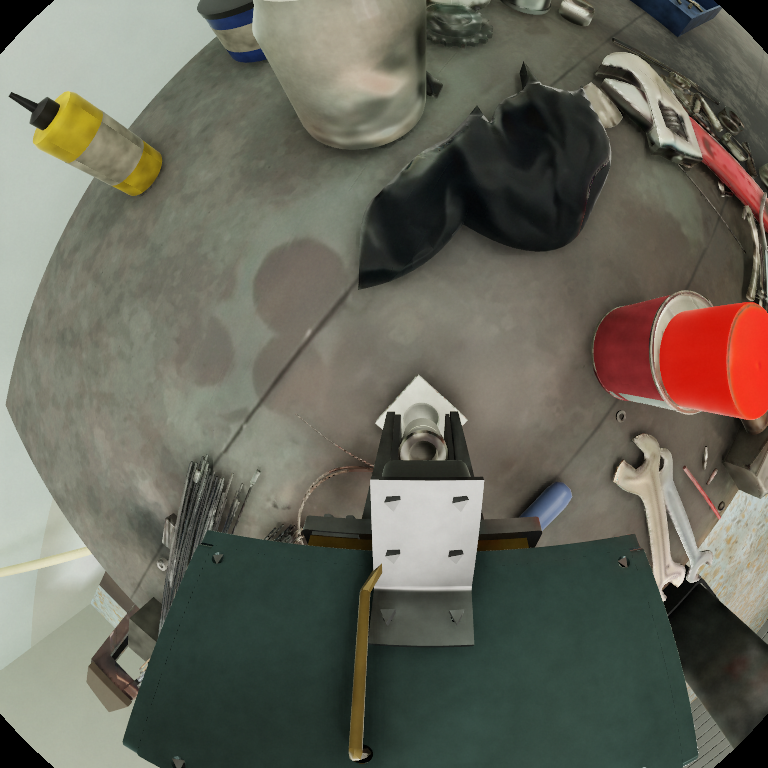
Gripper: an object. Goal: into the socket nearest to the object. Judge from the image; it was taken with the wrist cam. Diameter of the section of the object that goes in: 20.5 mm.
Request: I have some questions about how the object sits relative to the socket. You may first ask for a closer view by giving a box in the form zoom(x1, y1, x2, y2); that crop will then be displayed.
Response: zoom(370, 380, 470, 480)
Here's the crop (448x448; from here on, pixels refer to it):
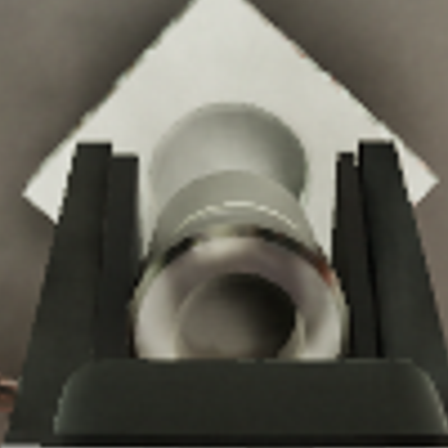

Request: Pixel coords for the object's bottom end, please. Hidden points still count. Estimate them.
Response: (232, 251)

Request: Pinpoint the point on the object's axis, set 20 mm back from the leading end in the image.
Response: (236, 284)

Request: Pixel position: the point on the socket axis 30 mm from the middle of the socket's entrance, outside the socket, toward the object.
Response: (231, 224)

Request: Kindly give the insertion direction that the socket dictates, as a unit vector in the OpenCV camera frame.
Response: [0.09, -0.07, 0.99]

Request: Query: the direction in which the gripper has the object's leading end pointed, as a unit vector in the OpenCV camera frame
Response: [0.09, -0.03, 1.00]

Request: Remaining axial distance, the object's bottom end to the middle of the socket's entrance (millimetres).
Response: Unclear from nearly end-on: about 20 to 43 mm. A look from the side would help.

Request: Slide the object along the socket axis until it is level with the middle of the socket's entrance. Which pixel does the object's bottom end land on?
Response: (229, 206)

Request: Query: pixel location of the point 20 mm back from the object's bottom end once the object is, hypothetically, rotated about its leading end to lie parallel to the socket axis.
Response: (235, 290)

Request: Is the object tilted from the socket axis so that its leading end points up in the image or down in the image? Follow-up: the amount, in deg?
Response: 2° down

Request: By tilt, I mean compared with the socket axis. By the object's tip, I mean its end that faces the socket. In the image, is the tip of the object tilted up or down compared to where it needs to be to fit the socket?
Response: down

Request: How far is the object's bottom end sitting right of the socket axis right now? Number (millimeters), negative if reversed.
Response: 0.2

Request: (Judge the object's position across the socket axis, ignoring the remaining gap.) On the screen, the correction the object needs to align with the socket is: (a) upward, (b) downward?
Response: (a) upward

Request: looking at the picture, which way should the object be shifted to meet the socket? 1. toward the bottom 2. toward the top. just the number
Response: 2

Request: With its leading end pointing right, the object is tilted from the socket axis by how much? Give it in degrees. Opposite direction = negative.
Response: 0
